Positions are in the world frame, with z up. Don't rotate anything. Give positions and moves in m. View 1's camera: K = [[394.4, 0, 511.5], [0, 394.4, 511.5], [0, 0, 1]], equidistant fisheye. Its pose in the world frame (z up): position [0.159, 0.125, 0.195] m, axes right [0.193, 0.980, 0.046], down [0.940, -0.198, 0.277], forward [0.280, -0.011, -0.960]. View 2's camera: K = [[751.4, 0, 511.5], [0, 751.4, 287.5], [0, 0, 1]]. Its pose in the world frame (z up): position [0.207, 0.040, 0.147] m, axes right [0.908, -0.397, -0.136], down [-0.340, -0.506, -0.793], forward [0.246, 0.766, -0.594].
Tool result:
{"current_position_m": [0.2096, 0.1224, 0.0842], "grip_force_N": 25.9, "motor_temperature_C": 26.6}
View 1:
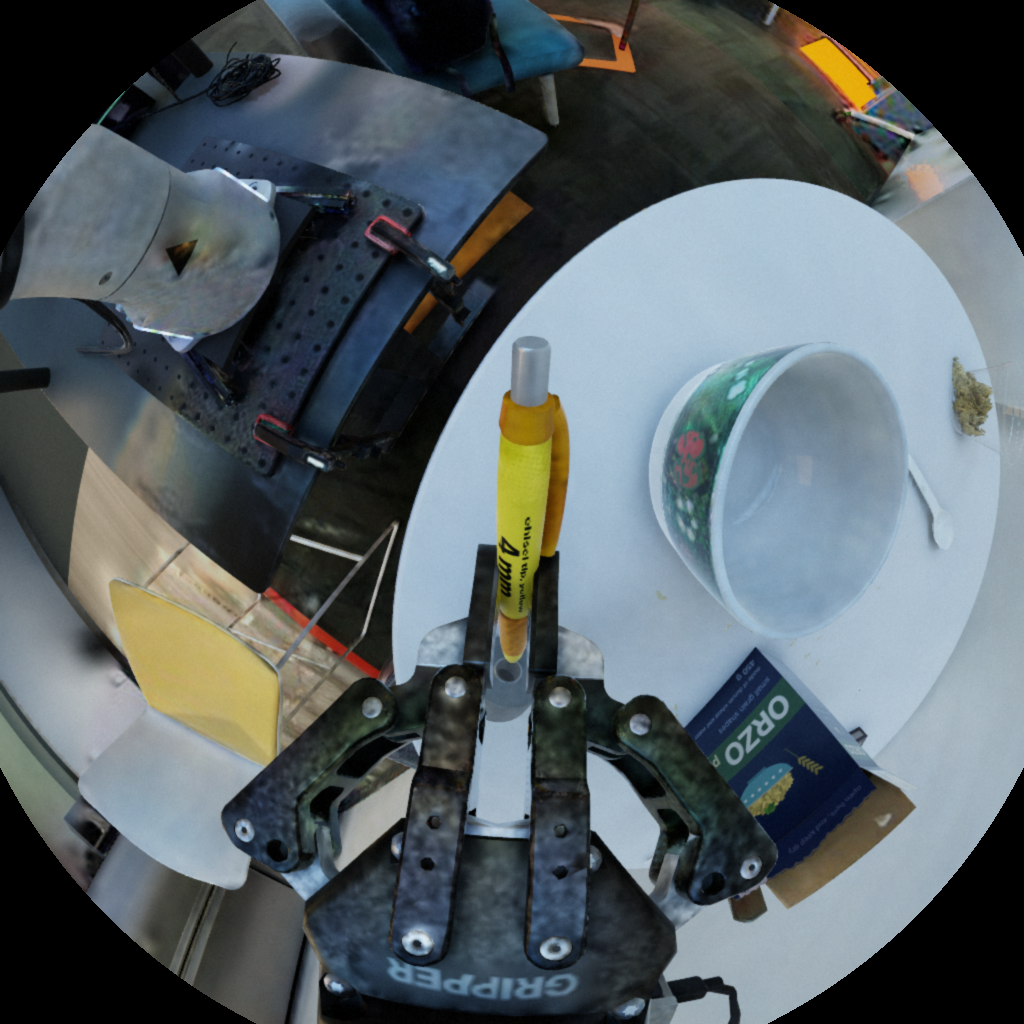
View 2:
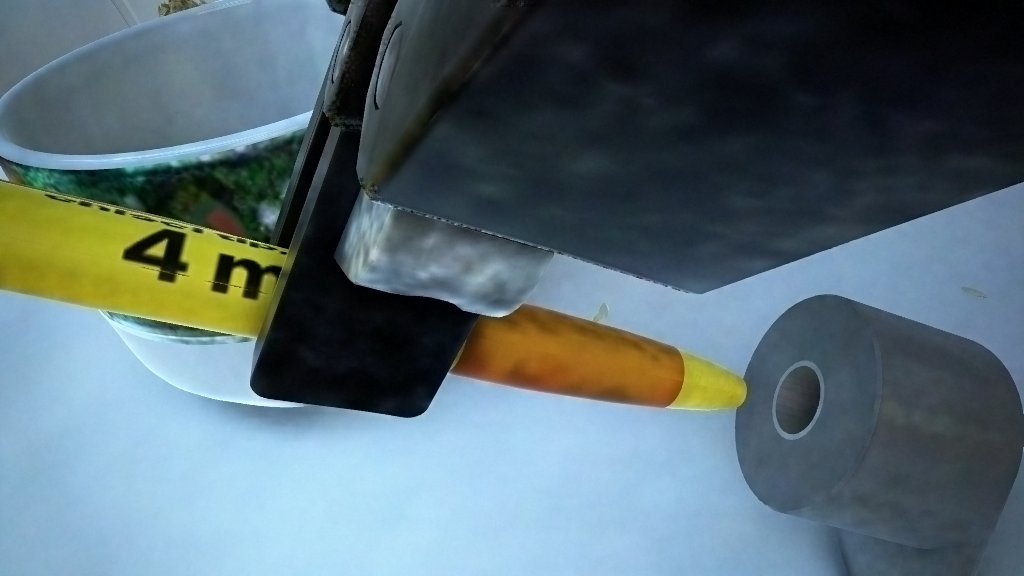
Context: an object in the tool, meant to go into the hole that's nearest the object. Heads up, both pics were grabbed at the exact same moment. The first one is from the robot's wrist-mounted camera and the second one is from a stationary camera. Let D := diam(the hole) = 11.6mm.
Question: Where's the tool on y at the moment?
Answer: 0.1224 m
